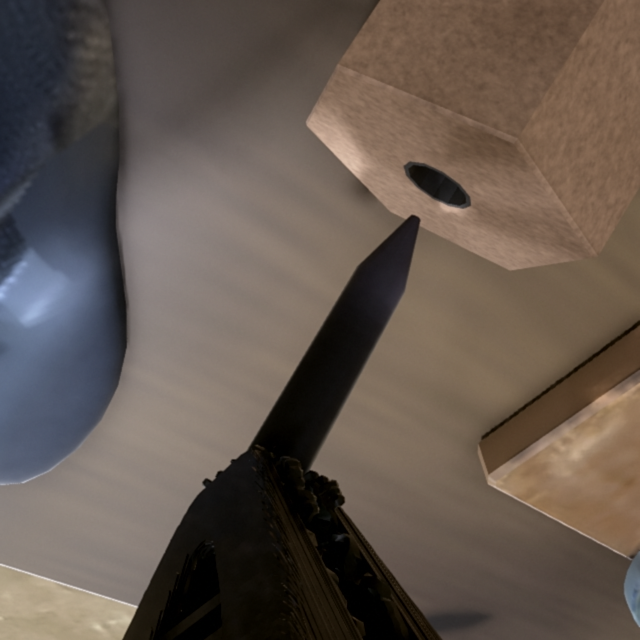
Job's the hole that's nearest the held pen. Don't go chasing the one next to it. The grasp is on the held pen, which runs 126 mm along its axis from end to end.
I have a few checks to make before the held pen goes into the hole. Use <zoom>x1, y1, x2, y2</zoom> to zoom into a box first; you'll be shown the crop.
<zoom>270, 120, 530, 380</zoom>
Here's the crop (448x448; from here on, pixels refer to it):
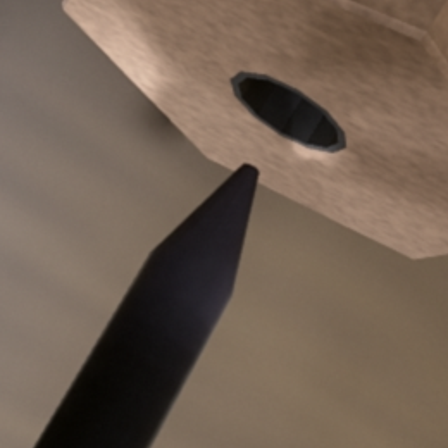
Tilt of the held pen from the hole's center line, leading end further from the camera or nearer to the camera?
Further
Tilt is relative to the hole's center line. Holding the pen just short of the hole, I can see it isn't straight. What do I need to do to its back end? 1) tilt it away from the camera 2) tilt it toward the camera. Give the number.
1
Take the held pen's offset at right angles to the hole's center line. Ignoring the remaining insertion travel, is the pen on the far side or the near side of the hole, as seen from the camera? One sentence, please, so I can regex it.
It is on the far side.
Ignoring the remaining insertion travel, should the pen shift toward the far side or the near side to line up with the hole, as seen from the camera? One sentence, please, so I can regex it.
It should shift toward the near side.
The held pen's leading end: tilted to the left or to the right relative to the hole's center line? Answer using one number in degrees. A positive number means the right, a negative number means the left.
-3
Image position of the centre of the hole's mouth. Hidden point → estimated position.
[287, 113]
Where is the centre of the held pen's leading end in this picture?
[250, 168]
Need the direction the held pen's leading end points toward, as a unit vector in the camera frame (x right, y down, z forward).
[0.49, -0.84, 0.23]
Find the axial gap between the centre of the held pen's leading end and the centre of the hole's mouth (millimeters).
5.8 mm
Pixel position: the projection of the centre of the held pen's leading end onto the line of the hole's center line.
[256, 162]
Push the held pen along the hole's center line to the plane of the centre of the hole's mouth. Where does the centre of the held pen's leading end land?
[281, 120]
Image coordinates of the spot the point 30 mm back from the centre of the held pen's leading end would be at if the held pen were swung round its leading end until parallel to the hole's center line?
[87, 425]
